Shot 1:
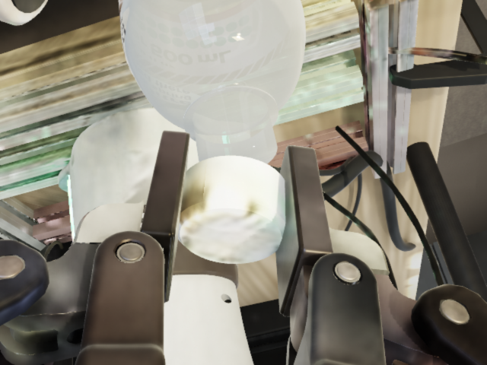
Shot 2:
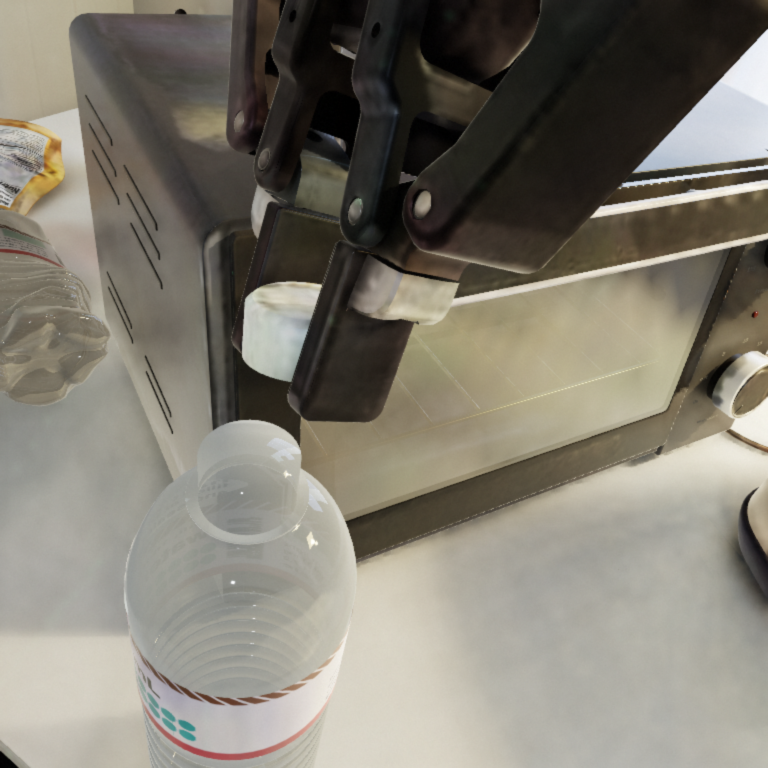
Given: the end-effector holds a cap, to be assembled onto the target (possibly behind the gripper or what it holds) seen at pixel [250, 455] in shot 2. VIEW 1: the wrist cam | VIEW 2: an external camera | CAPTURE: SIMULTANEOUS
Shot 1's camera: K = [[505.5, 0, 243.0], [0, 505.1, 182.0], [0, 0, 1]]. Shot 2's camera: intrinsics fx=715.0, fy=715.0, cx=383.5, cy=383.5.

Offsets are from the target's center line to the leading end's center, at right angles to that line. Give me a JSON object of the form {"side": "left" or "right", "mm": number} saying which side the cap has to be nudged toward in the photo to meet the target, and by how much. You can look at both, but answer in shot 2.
{"side": "left", "mm": 10.1}

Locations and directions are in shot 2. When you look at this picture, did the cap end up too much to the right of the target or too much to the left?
right

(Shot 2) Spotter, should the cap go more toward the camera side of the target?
Yes

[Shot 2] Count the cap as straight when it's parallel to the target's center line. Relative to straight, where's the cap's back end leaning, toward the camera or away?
It's leaning away from the camera.
